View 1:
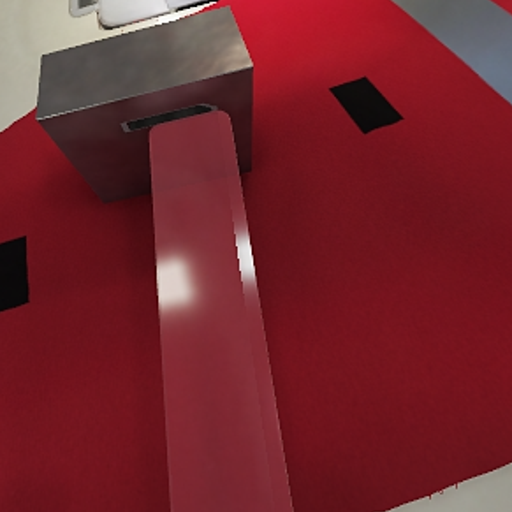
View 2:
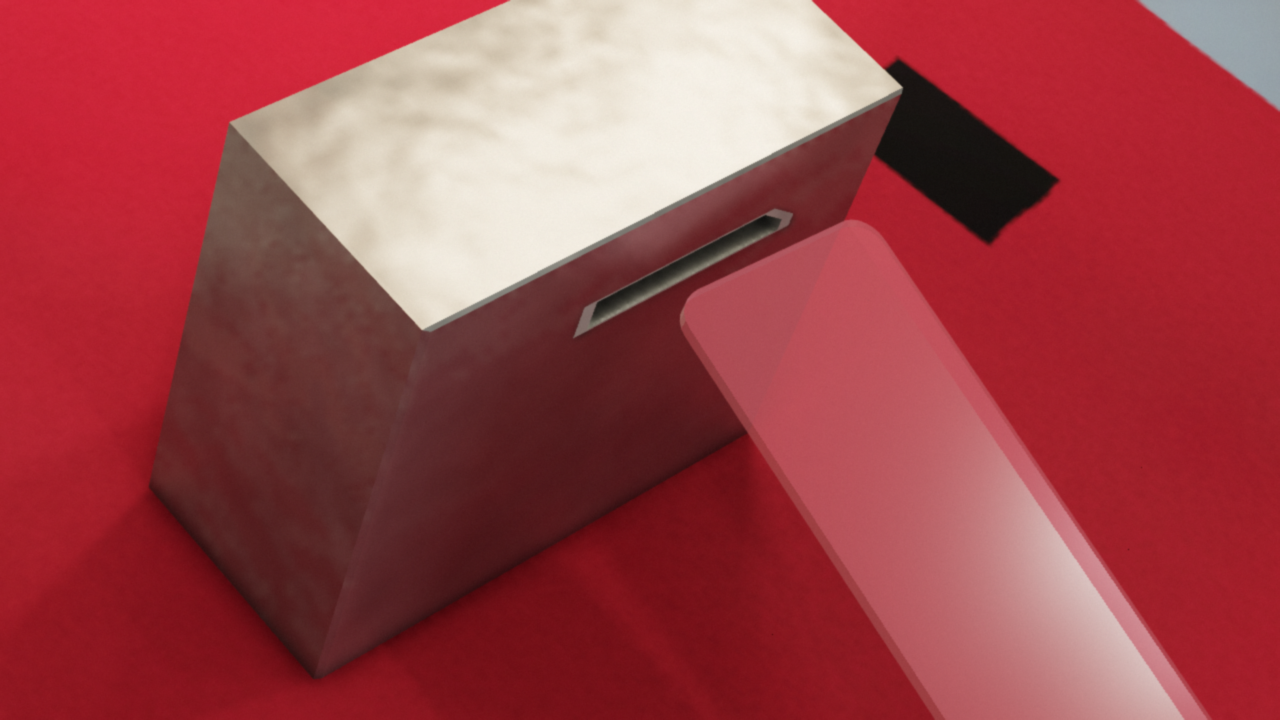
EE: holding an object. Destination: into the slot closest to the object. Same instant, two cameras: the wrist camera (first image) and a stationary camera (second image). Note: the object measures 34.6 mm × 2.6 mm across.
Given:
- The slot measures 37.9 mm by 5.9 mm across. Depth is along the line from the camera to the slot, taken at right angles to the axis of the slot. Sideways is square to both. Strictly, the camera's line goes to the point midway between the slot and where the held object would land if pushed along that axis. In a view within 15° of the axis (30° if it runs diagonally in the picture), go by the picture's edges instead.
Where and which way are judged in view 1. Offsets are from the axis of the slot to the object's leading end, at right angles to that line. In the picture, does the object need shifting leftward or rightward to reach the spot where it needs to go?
It needs shifting leftward.
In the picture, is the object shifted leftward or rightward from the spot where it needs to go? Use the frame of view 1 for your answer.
It's shifted rightward.
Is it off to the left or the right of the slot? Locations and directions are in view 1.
right
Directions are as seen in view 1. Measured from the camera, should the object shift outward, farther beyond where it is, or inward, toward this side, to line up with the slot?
Outward
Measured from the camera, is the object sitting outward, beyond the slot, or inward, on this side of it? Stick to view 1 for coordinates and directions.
Inward
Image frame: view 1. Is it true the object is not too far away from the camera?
Yes
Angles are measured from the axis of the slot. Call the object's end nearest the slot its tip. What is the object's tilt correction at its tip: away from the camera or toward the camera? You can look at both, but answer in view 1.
The tip needs 10° away from the camera.
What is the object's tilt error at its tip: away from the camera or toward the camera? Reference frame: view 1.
The tip is off by 10° toward the camera.
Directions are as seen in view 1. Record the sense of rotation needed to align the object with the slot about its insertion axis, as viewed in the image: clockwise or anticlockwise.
clockwise
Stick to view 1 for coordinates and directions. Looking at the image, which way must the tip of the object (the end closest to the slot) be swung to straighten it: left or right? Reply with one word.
left
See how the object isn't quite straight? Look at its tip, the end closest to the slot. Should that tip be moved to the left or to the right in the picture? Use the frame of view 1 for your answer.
Left
